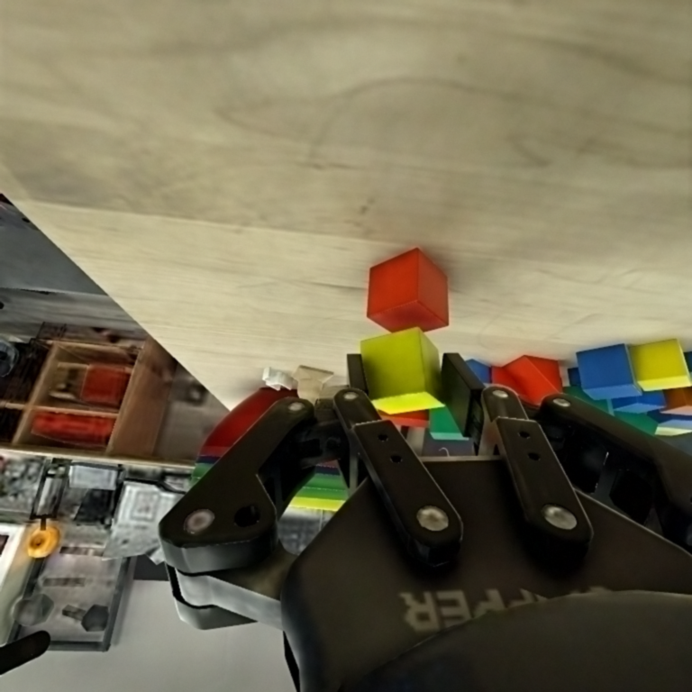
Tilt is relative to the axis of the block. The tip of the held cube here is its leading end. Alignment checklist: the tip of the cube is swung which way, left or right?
left

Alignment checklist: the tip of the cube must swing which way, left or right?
right

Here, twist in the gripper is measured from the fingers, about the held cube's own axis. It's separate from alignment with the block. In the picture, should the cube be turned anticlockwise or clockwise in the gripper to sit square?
clockwise

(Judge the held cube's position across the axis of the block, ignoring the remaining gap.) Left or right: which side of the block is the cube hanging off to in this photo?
left

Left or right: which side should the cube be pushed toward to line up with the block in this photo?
right

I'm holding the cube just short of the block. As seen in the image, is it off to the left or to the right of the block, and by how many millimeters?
To the left, 3 mm

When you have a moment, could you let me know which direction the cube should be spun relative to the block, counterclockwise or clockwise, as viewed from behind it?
Counterclockwise

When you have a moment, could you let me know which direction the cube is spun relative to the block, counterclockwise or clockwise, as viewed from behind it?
Clockwise

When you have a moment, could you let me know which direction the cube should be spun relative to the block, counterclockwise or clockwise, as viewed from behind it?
Counterclockwise
